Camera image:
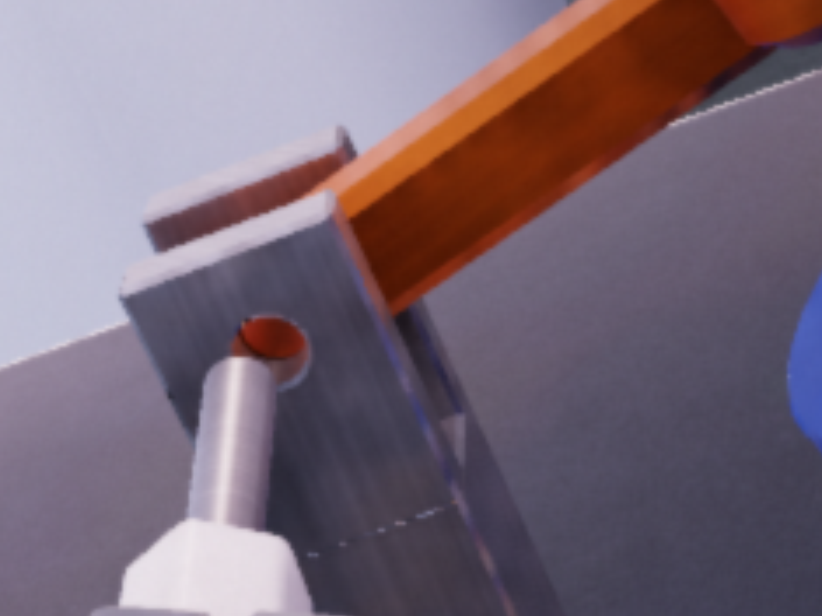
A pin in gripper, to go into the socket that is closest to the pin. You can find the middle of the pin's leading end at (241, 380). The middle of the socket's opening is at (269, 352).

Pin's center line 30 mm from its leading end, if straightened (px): (203, 560)
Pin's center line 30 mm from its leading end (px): (217, 605)
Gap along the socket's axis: 6.4 mm
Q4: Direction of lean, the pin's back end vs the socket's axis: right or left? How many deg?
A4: Right, 3.2°
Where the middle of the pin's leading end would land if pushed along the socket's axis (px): (248, 348)
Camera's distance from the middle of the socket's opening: 22.6 cm
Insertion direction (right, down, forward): [0.01, -0.38, 0.93]
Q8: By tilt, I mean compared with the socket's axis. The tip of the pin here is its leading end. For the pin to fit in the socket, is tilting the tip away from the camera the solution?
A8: Yes
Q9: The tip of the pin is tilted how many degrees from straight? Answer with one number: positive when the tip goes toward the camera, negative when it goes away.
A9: +7.0°
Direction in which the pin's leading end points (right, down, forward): [-0.01, -0.50, 0.87]
